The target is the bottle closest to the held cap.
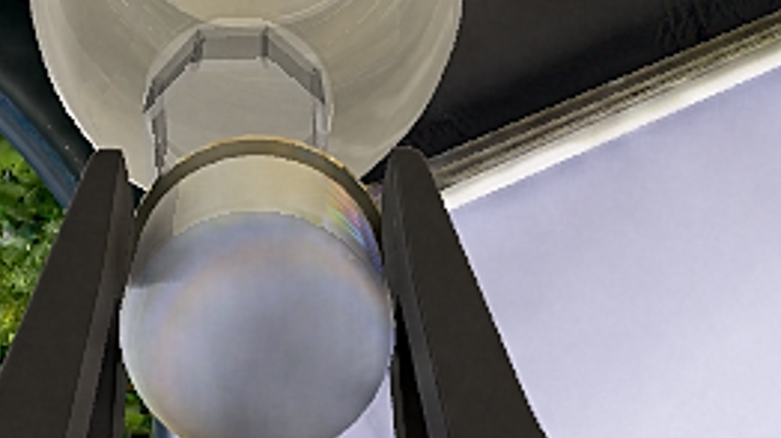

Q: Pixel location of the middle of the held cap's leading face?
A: (257, 262)
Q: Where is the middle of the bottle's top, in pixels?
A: (235, 147)
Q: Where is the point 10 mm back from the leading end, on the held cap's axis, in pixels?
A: (257, 302)
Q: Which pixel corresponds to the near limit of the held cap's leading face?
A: (262, 134)
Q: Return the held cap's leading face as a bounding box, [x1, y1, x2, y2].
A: [125, 135, 390, 386]
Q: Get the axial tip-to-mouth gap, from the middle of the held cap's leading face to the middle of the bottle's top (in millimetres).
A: 9.0
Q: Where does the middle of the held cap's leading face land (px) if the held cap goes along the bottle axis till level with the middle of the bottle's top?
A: (258, 227)
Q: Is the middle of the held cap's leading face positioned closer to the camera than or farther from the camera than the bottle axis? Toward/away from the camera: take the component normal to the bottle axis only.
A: Farther
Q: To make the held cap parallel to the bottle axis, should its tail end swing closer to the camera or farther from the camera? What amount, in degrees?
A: 4° farther
